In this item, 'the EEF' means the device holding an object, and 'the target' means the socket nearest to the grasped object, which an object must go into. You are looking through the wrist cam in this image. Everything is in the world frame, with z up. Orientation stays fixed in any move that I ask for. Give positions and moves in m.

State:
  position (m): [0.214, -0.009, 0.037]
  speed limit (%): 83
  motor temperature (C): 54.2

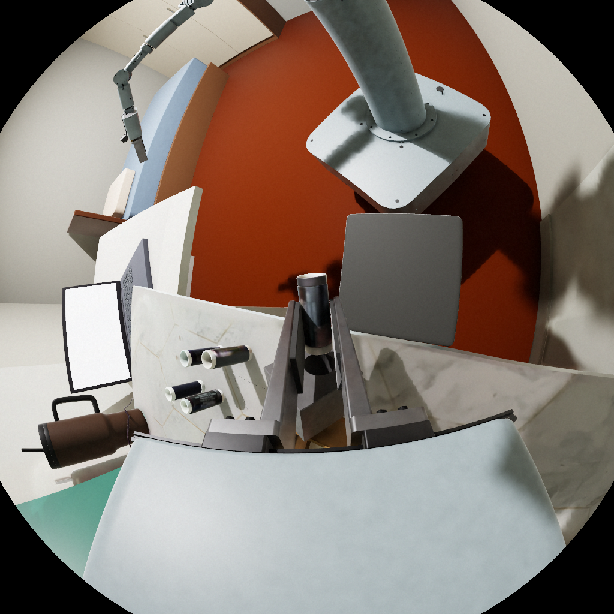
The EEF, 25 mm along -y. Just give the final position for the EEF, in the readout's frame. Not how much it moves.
[0.214, -0.034, 0.037]
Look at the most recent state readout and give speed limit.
83%
